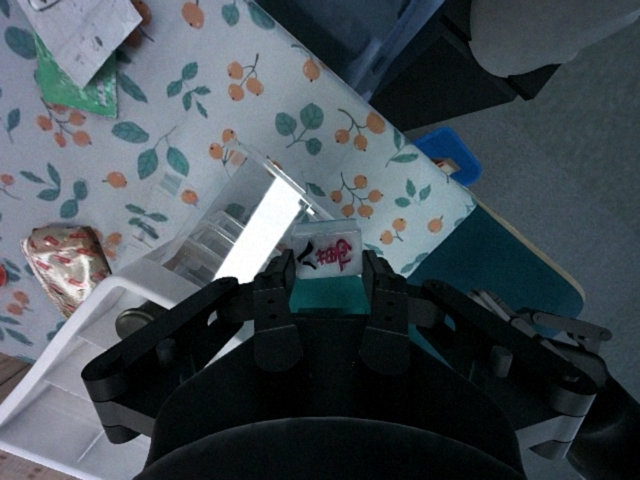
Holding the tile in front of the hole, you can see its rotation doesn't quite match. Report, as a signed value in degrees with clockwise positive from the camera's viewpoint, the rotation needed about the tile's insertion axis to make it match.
-4.1 degrees
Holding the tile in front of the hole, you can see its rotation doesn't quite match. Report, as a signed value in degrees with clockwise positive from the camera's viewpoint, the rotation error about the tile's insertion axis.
+4.1 degrees
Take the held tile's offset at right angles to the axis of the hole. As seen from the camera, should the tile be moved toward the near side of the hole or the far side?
near
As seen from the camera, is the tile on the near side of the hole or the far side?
far
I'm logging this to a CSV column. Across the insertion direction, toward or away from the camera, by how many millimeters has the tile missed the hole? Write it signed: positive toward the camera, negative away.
-20.9
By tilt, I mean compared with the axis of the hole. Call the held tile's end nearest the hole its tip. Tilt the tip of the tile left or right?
Left
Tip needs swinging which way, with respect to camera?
Toward the camera.
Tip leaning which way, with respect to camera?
Away from the camera.
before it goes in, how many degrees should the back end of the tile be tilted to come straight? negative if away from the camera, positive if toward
-5.1°
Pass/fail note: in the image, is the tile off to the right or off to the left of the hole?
Off to the left
